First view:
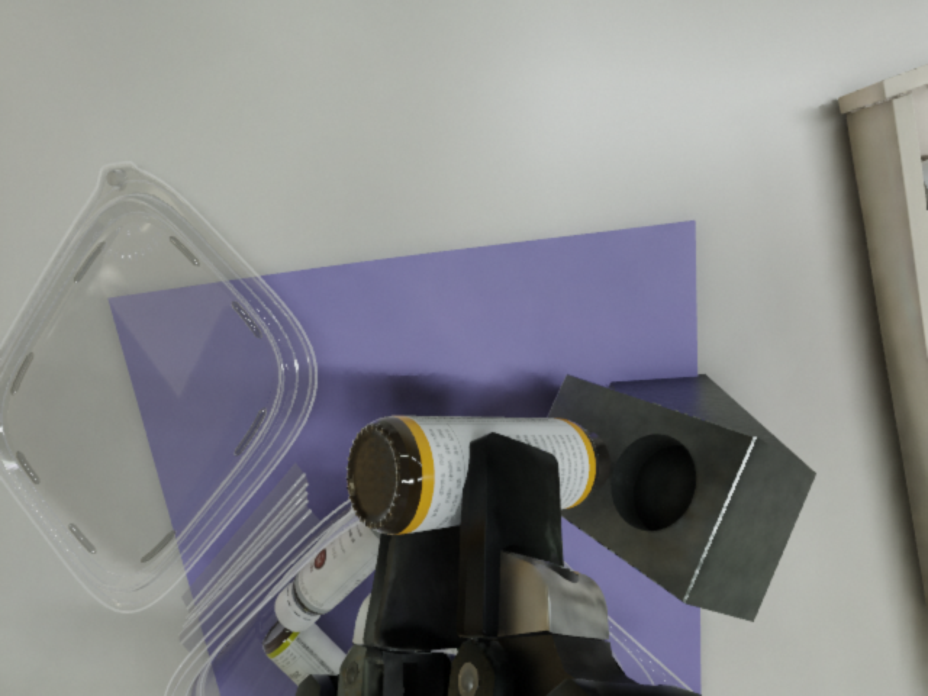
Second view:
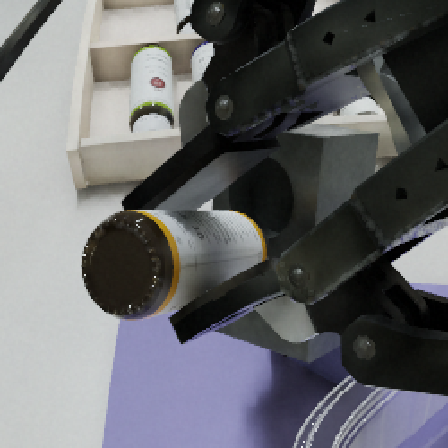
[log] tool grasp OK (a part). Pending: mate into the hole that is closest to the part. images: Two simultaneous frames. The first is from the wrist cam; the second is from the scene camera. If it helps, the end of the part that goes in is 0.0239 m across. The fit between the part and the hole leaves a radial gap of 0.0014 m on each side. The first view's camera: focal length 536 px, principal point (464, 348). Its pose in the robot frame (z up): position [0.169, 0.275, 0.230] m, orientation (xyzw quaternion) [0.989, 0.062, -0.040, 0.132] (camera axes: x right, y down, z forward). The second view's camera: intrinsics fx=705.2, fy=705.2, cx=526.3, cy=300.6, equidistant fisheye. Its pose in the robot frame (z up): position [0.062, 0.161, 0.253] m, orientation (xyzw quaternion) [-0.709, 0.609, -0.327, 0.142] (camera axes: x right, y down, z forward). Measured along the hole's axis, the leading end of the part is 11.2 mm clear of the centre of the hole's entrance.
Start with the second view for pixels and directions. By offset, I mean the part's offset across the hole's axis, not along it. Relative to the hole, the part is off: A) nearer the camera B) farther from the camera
B

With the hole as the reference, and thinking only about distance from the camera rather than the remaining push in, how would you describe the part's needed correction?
Closer to the camera

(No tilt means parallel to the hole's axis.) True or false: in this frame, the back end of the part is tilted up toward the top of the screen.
True

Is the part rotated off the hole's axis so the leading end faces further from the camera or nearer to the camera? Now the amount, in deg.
18.5° further

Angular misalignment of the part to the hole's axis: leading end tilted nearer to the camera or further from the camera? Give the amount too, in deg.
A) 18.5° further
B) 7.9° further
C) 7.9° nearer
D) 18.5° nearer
A

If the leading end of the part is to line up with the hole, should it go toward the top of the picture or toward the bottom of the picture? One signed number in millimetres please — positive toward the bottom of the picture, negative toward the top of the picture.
-14.9

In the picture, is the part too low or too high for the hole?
It's too low in the picture.
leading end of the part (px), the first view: (583, 461)
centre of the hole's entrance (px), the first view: (650, 480)
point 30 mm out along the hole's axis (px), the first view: (577, 448)
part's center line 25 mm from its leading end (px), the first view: (523, 465)
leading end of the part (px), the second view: (243, 251)
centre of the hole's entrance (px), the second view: (260, 197)
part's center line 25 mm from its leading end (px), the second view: (207, 255)
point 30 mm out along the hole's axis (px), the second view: (194, 210)
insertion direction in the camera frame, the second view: [0.30, -0.24, 0.92]
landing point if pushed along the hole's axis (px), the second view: (265, 244)
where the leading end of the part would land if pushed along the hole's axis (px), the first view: (608, 471)

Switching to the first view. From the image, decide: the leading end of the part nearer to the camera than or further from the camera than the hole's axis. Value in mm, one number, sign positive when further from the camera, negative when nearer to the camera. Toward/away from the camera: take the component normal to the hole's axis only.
14.9

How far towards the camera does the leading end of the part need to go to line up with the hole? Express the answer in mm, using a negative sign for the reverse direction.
14.9
